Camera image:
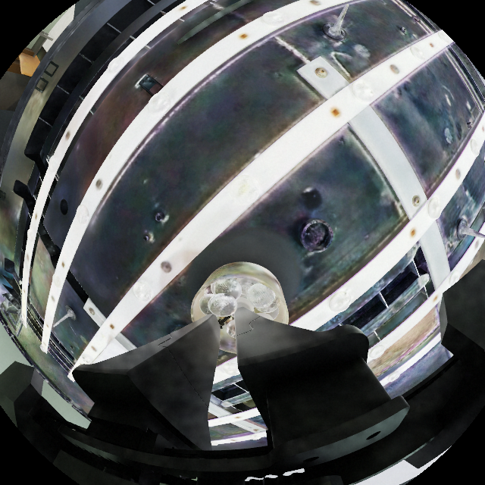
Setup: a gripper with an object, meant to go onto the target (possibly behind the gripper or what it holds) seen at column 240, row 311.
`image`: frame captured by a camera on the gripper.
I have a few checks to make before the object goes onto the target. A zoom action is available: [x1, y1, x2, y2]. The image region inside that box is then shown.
[180, 240, 280, 340]
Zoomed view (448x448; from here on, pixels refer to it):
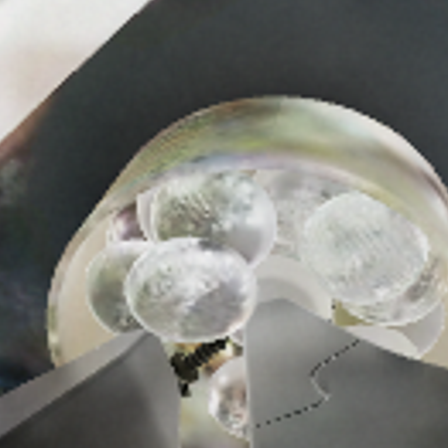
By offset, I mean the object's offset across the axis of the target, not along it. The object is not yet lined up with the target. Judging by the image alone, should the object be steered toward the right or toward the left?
Toward the right
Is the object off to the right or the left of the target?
It's off to the left.
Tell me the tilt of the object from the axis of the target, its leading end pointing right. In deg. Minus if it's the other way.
-11
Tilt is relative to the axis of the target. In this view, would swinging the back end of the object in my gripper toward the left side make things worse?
No
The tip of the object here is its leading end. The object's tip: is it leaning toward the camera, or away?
toward
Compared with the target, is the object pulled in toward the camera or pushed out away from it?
Pulled in
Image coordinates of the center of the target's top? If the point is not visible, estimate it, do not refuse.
x=270, y=321
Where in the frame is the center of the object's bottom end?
x=191, y=287
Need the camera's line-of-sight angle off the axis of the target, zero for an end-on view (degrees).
35
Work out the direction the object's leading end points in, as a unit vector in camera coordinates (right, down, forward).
[-0.07, -0.37, 0.93]
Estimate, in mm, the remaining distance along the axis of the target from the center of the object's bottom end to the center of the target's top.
6.9 mm
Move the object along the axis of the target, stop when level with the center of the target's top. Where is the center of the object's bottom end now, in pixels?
x=201, y=258
